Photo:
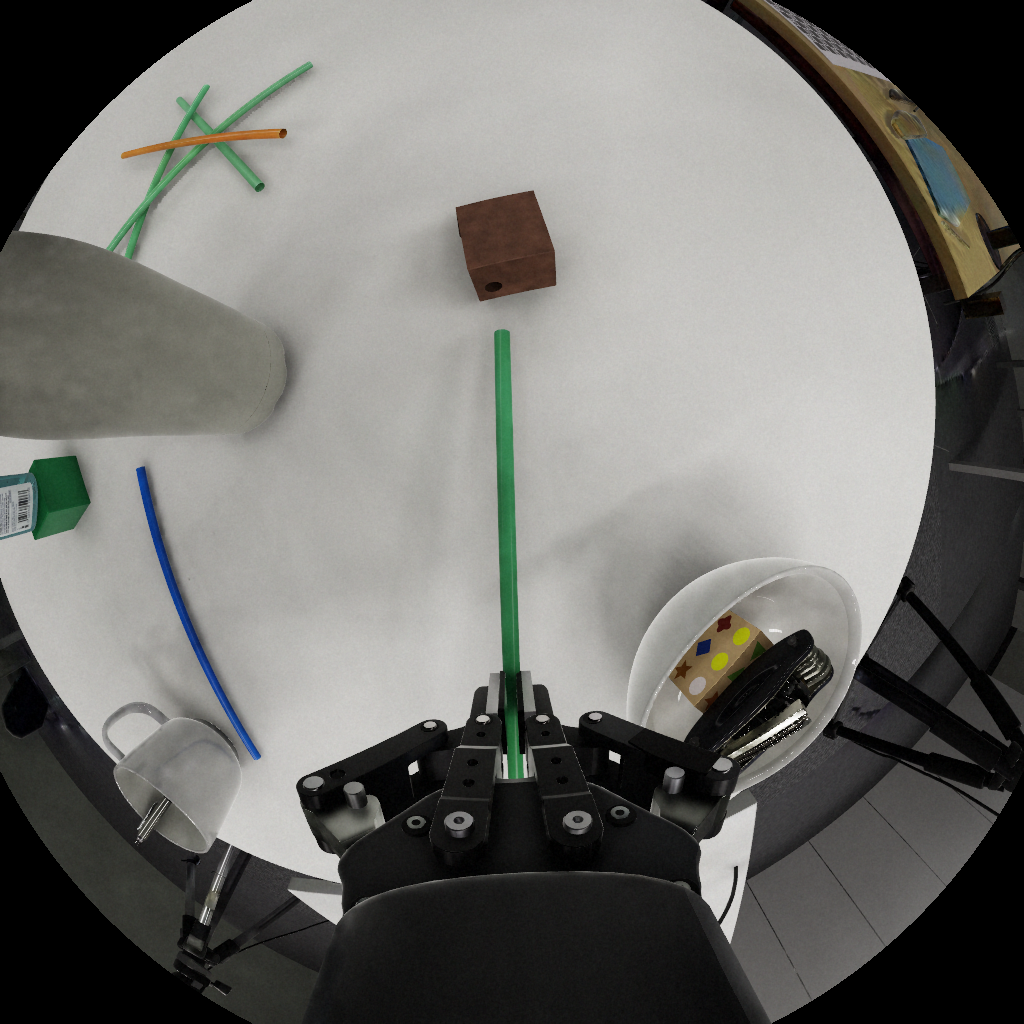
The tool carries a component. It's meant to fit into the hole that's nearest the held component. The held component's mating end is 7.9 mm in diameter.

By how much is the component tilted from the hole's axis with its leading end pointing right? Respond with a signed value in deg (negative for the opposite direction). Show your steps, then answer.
Leading end at [502, 333]
50 mm back along its center line: [504, 430]
If it were straight, that would be at [521, 428]
The difference has a component of 17.2 px left
At about 2.23 px/mm, that's 17.2 / 2.23 = 7.7 mm
Its rear end leans asin(7.7 / 50) = 9° that way, so its leading end points right
Answer: +9

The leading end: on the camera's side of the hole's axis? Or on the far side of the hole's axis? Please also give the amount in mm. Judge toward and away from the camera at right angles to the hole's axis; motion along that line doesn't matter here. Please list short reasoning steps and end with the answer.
Leading end at [502, 333], hole at [493, 287]
Gap along the axis ≈ 24.1 mm
Pushed straight in, it lands at [493, 294]
Its miss has a component of 7.2 px away from the camera
Scale that way ≈ 1.1 px/mm
Offset = 7.2 / 1.1 = 6.5 mm
Answer: Far side, 6.5 mm
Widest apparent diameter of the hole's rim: 18 px
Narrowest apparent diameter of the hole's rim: 10 px
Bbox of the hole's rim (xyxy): [484, 281, 502, 292]
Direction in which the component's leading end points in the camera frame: [-0.03, -1.00, 0.05]
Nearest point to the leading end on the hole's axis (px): [502, 326]
